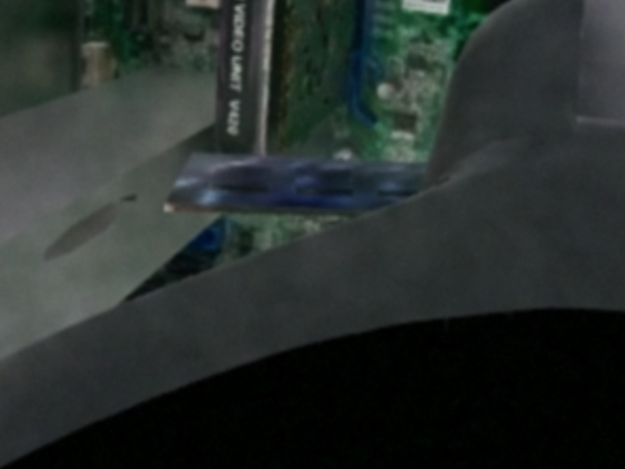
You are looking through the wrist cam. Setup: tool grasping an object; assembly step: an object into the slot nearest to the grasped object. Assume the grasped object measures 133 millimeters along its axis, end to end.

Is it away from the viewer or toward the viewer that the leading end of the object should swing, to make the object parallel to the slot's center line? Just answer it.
Away

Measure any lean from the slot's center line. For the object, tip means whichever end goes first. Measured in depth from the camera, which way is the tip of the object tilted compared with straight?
Toward the camera

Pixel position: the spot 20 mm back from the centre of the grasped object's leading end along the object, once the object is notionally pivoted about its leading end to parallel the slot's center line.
(295, 194)

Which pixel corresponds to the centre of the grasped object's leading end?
(179, 179)

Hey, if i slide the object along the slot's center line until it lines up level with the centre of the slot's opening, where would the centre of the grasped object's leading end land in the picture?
(105, 169)

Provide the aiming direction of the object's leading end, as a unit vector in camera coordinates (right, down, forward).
[-0.98, -0.05, -0.17]

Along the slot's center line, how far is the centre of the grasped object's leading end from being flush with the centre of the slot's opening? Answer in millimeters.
13 mm

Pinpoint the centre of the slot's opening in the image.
(94, 224)

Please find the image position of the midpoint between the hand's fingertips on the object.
(572, 212)
